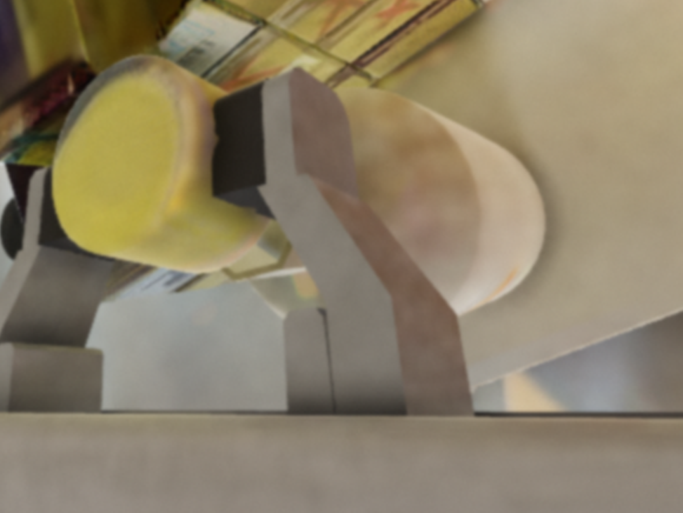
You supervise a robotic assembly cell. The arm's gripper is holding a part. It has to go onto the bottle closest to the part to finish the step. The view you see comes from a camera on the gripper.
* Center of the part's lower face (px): (209,185)
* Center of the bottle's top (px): (242,209)
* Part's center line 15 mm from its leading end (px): (155,164)
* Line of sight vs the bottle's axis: 34°
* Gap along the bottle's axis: 7.2 mm
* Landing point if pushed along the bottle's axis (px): (231,187)
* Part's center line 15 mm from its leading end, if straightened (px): (156,179)
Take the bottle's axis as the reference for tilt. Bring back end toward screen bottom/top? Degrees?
Toward screen bottom, 10°
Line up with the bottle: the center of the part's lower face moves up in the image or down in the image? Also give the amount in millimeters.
4.2 mm down
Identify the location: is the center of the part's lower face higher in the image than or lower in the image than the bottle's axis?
Higher
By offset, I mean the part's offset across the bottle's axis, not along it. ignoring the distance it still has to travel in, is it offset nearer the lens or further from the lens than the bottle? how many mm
further from the lens, 3.0 mm
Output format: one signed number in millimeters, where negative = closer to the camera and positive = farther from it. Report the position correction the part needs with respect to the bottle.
-3.0
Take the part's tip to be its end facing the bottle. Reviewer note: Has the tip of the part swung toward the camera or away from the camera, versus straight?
The tip has swung 3° toward the camera.
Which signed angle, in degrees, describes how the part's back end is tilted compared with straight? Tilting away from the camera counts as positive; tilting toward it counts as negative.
+3°
